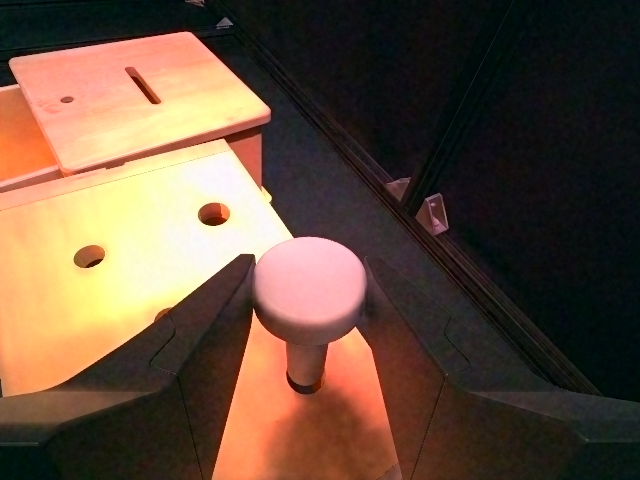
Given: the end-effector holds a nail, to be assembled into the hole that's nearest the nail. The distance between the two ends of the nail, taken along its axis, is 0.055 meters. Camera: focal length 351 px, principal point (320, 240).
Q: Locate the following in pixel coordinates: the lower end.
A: (305, 368)
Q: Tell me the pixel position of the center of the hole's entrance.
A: (305, 373)
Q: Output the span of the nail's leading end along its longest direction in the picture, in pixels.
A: 37
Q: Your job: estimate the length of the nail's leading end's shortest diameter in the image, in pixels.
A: 35
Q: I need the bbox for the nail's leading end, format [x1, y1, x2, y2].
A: [287, 351, 324, 386]
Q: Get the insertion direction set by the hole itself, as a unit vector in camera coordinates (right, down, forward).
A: [-0.14, 0.60, 0.79]
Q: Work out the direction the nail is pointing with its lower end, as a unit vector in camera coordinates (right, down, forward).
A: [-0.05, 0.73, 0.69]
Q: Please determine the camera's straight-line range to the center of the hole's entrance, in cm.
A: 15.1 cm
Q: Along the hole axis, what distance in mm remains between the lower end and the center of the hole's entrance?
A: 7.2 mm
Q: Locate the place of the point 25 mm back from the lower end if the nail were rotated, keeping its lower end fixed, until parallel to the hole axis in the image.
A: (313, 344)
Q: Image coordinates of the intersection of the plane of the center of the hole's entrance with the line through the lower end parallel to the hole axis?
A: (303, 373)
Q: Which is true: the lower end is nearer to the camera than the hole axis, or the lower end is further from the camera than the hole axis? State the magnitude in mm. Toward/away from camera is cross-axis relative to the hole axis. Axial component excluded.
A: 0.4 mm nearer
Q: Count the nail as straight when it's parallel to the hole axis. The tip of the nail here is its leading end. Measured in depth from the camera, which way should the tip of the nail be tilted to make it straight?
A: Away from the camera
